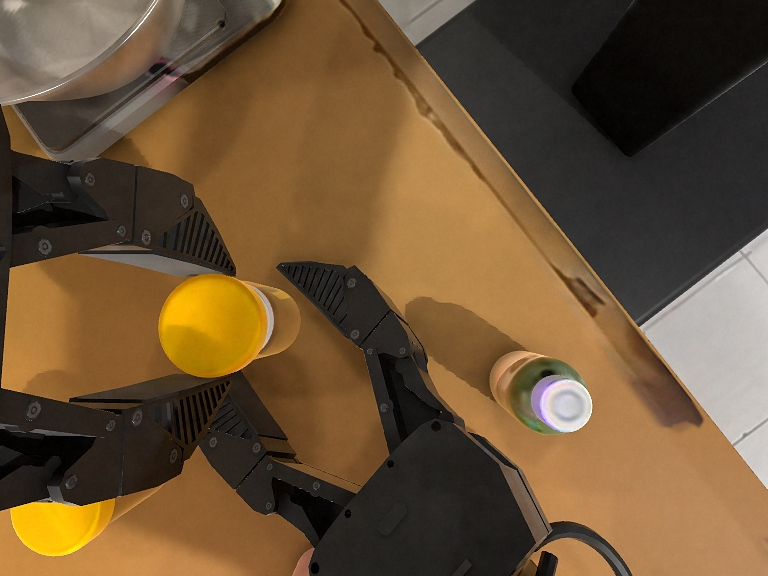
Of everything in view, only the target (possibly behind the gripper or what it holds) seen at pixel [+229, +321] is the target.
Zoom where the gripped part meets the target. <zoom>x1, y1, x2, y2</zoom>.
<zoom>100, 250, 280, 430</zoom>
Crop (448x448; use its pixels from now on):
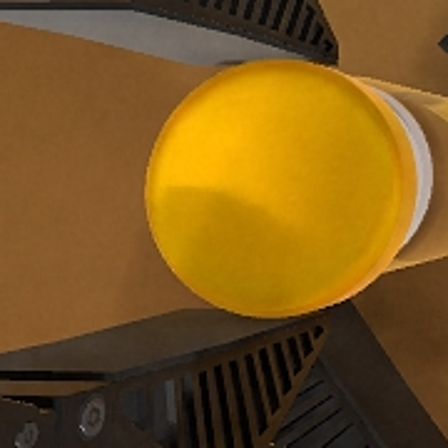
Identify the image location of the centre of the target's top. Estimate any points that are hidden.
(322, 177)
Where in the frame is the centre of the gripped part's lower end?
(296, 187)
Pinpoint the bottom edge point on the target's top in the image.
(321, 278)
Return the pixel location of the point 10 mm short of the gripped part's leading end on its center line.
(275, 186)
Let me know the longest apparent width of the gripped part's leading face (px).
250
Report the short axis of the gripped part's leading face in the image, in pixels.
240
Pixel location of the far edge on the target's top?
(224, 178)
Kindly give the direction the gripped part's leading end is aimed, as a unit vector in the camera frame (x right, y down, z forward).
[0.01, 0.09, 1.00]
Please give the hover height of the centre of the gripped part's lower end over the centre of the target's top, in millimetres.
13.1
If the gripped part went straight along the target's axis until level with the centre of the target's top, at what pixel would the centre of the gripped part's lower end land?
(324, 186)
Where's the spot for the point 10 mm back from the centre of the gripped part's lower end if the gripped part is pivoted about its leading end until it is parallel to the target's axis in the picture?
(273, 187)
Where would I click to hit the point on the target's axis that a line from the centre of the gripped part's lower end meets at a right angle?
(294, 177)
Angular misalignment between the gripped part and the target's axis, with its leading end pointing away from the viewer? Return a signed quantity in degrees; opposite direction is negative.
+2
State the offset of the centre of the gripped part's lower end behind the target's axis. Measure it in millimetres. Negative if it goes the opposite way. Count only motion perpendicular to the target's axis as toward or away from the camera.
-0.4
